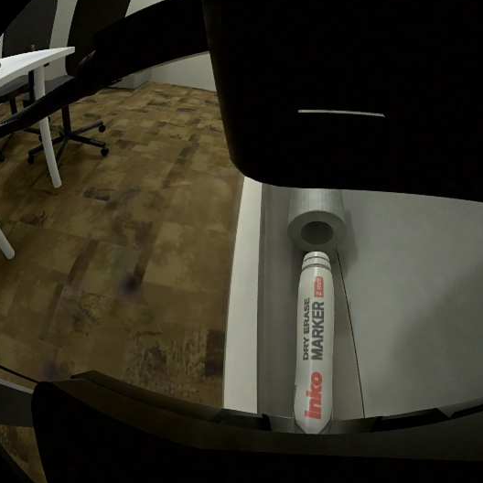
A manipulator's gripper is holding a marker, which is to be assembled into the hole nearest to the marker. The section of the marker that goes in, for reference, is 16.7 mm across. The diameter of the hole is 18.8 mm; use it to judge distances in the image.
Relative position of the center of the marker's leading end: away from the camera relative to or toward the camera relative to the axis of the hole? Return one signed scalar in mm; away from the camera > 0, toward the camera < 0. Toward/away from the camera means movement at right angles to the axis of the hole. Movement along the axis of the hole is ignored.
-0.7
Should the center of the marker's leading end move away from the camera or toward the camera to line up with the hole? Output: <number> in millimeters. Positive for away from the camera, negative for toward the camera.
0.7
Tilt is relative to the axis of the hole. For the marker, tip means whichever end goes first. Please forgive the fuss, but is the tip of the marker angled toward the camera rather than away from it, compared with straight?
Yes
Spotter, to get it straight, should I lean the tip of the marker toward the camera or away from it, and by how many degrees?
Away from the camera, 2°
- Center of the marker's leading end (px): (316, 259)
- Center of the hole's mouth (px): (317, 233)
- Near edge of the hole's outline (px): (316, 221)
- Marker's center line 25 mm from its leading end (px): (316, 302)
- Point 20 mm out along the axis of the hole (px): (317, 260)
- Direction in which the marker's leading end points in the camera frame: [0.07, -0.77, 0.63]
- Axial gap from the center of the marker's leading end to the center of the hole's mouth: 19.5 mm
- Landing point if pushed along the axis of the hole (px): (316, 232)
